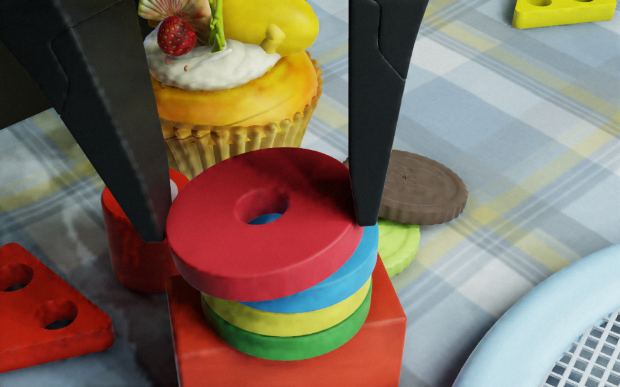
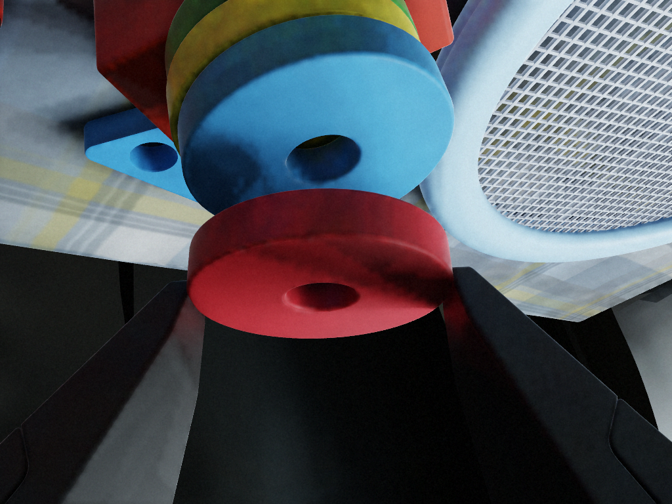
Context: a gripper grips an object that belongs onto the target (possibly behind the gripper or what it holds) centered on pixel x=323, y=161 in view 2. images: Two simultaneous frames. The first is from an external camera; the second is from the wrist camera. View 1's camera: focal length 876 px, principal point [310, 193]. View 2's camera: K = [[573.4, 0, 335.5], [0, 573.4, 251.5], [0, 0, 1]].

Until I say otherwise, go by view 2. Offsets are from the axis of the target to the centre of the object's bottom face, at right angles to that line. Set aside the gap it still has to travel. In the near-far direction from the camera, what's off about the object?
It's too far from the camera.
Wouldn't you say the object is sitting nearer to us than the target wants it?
No
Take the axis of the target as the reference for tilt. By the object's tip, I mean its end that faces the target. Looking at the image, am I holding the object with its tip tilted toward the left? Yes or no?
No
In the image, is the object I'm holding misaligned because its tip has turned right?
Yes
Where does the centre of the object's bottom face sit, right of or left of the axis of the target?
Left
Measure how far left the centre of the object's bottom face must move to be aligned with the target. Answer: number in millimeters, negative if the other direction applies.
-4.4
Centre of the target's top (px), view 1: [289, 226]
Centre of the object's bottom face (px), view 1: [268, 232]
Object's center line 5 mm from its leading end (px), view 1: [264, 215]
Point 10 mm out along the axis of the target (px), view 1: [289, 194]
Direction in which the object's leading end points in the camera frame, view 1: [0.17, 0.77, 0.62]
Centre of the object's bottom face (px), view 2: [319, 255]
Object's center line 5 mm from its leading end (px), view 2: [320, 282]
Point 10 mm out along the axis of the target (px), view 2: [337, 213]
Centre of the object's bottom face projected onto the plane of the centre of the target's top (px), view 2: [308, 210]
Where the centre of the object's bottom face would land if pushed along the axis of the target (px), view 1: [268, 262]
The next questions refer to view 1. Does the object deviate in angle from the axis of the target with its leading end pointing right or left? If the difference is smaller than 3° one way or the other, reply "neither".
Right
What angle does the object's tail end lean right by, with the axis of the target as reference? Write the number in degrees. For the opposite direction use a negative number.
-11
